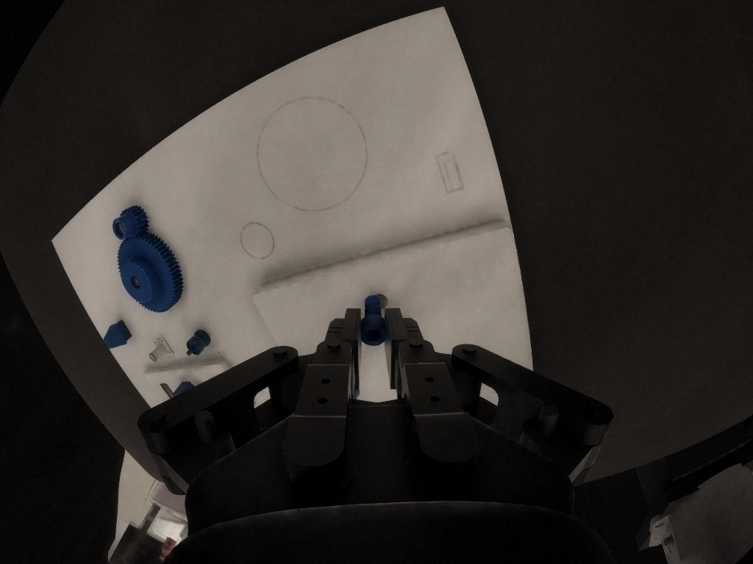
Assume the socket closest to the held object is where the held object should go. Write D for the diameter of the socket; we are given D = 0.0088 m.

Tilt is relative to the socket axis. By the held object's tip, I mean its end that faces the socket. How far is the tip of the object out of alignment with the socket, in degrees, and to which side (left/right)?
11 degrees, left
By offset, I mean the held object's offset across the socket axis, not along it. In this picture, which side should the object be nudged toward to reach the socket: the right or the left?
It should be nudged toward the right.
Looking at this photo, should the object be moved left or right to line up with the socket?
It should be moved right.
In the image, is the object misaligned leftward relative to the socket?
Yes
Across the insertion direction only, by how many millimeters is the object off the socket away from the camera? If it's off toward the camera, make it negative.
-1.3 mm
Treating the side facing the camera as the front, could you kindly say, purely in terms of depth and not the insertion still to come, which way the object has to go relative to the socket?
Toward the back
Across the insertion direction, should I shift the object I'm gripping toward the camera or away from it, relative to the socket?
I should shift it away from the camera.
